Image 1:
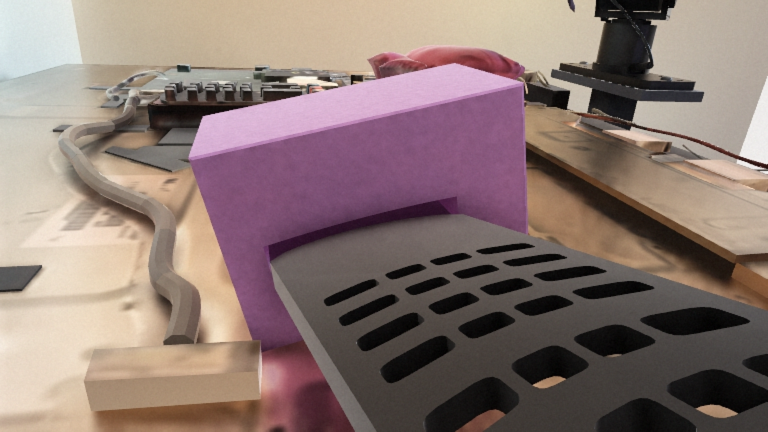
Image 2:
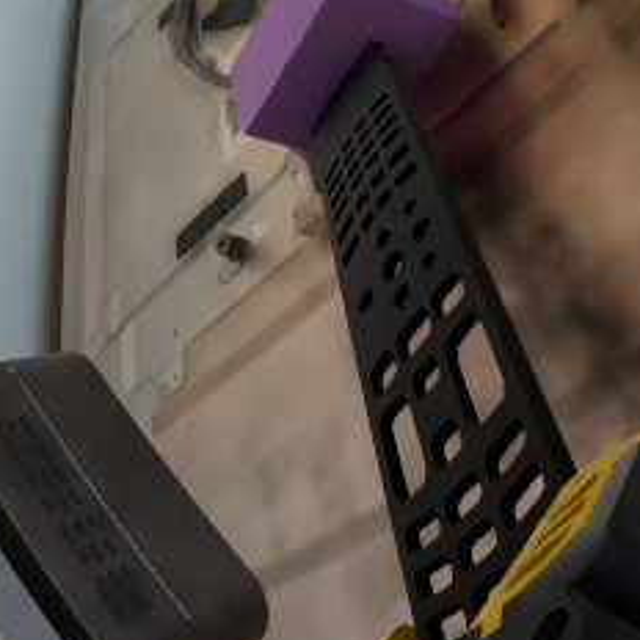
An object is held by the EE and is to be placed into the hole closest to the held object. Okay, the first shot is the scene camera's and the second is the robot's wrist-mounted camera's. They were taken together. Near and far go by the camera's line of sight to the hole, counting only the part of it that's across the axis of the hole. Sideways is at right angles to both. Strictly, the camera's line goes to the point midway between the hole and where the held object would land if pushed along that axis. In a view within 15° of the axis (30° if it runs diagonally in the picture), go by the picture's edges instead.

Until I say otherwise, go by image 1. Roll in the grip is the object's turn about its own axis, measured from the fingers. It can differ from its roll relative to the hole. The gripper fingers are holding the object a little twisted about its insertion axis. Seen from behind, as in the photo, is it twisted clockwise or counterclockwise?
Counterclockwise
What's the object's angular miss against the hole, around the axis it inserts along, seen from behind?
5.0 degrees clockwise
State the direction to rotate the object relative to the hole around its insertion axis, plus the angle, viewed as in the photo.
counterclockwise, 5.0°
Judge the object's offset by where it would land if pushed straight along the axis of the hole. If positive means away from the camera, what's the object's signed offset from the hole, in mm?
+1 mm
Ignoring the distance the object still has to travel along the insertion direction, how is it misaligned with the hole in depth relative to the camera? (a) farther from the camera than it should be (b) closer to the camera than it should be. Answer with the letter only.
a
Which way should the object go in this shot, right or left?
It should go right.
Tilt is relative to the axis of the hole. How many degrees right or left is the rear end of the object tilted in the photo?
12.0° right.
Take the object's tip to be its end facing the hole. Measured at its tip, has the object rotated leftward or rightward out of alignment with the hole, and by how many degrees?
Leftward, 12.0°
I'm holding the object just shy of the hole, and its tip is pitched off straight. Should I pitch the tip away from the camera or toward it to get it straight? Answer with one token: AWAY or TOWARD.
TOWARD
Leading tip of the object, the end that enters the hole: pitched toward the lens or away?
Away
